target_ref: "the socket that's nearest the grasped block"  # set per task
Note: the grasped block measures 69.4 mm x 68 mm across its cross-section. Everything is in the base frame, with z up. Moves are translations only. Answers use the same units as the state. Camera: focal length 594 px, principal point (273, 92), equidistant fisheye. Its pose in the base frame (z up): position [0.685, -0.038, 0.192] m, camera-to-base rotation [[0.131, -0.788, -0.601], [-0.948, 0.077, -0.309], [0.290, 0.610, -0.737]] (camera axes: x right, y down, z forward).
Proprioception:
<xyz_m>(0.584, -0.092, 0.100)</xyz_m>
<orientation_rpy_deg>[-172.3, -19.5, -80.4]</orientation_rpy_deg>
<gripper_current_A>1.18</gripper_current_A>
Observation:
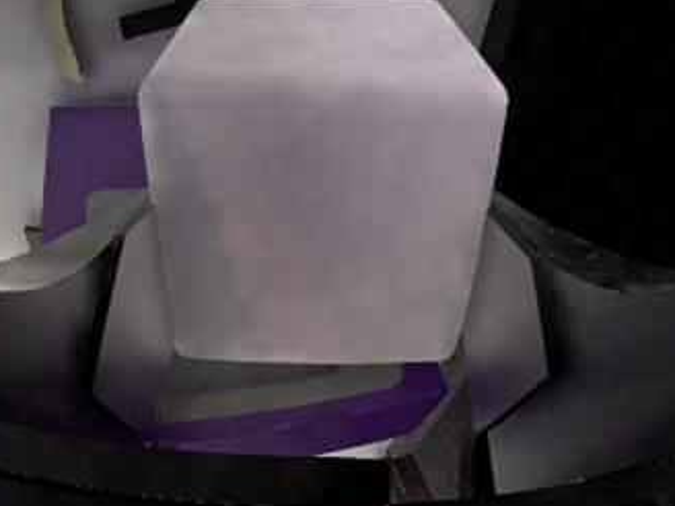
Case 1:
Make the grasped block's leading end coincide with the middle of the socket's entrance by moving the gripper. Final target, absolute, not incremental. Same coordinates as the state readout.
(0.569, -0.072, 0.087)
